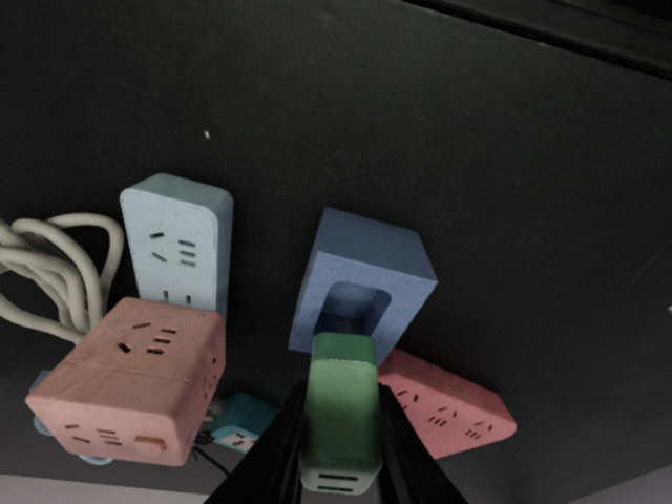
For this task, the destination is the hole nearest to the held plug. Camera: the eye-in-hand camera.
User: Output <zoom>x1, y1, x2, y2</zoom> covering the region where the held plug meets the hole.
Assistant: <zoom>230, 164, 570, 504</zoom>
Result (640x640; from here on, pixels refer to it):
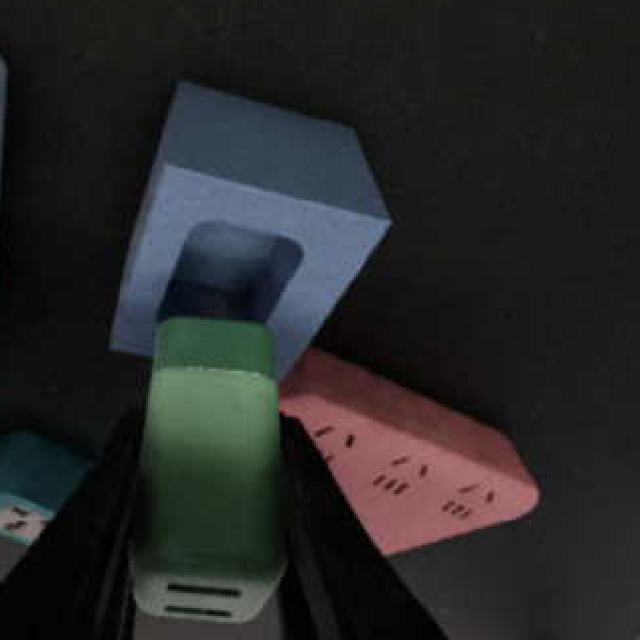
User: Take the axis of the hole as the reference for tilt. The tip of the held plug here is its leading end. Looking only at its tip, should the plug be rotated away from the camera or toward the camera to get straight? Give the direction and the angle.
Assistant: Away from the camera, 4°
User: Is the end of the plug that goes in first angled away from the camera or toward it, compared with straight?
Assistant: toward
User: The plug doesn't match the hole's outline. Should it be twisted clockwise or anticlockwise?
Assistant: clockwise
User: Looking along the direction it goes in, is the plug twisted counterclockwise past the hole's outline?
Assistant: Yes.
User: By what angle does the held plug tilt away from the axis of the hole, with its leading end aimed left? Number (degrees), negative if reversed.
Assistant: -2
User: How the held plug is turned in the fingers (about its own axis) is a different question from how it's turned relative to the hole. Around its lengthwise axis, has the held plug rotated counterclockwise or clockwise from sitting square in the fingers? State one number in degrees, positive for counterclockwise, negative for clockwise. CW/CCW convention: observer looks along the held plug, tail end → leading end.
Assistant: -1
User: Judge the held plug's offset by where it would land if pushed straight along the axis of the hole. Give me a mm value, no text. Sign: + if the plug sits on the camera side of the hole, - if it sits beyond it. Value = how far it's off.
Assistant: -4.8
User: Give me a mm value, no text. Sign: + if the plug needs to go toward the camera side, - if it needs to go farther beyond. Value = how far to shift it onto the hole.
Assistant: 4.8
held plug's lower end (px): (213, 309)
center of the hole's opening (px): (225, 289)
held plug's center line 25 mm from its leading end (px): (209, 400)
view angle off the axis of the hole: 49°
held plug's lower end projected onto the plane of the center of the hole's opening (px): (213, 301)
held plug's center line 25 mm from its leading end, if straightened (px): (212, 396)
